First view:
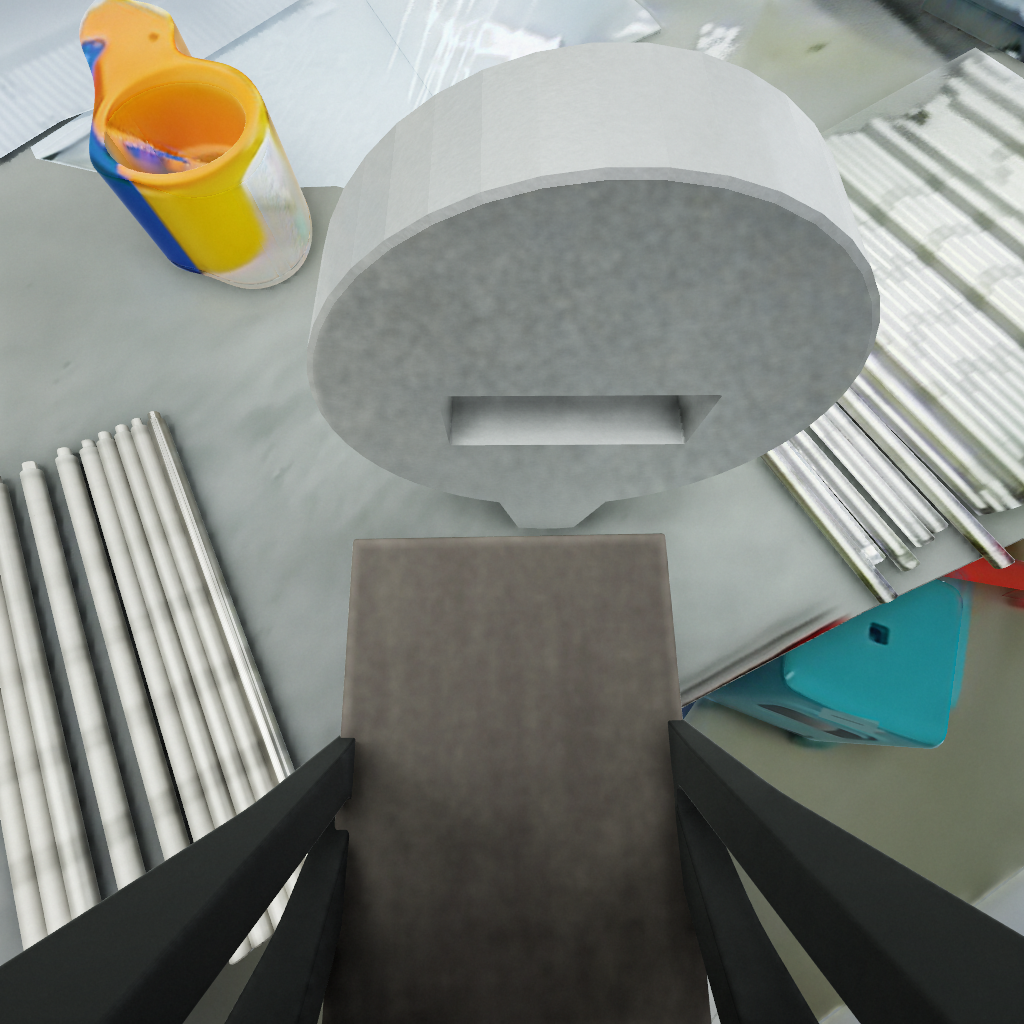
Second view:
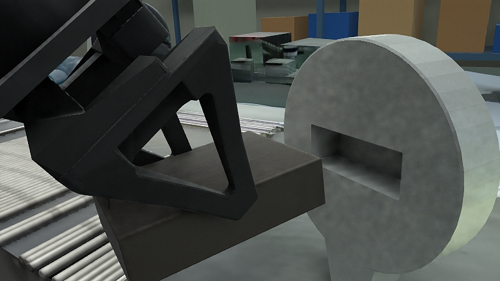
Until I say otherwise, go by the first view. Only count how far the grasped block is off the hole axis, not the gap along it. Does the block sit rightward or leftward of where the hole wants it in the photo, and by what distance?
Leftward, 17.4 mm

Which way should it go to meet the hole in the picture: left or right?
Right

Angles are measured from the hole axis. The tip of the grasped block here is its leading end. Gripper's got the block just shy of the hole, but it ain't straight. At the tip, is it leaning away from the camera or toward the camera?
Toward
